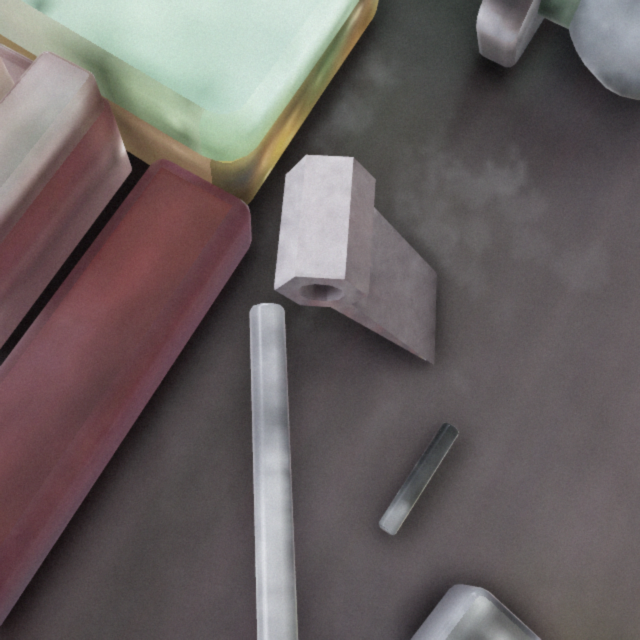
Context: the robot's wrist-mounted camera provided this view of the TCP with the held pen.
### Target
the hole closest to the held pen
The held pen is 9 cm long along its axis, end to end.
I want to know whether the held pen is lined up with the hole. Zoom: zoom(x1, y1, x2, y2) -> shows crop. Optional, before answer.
zoom(130, 220, 350, 440)
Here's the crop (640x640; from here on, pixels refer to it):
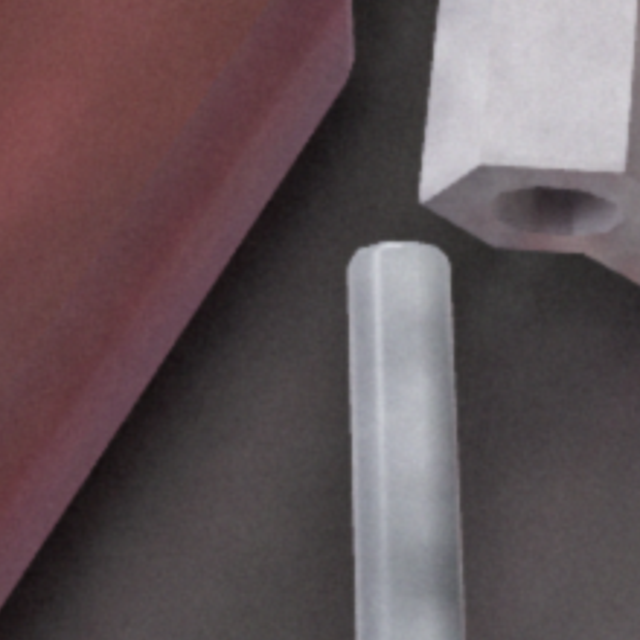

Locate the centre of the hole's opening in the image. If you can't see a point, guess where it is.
[555, 212]

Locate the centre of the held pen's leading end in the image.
[398, 254]

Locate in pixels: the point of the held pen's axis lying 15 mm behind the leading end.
[405, 483]

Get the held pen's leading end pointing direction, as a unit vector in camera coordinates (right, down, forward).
[-0.06, -0.94, 0.33]

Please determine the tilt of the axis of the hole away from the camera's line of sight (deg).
69

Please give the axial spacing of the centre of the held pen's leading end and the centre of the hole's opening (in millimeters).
4.8

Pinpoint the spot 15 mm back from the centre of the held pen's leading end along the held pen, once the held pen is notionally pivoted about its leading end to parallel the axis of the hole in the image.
[373, 483]

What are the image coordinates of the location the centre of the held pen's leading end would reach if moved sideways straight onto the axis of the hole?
[550, 281]

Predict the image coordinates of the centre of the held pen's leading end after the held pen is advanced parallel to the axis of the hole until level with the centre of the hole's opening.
[405, 183]

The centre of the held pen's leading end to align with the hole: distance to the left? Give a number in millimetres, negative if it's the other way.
-9.9

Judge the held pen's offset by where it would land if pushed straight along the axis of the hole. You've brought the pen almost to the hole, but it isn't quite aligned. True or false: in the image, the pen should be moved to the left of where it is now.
False

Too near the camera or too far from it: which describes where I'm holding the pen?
Too near the camera.

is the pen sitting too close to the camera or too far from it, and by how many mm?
too close to the camera, 2.6 mm

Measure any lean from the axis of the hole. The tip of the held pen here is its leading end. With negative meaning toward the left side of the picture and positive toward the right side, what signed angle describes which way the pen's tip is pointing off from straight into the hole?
-8°

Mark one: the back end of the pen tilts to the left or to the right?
right
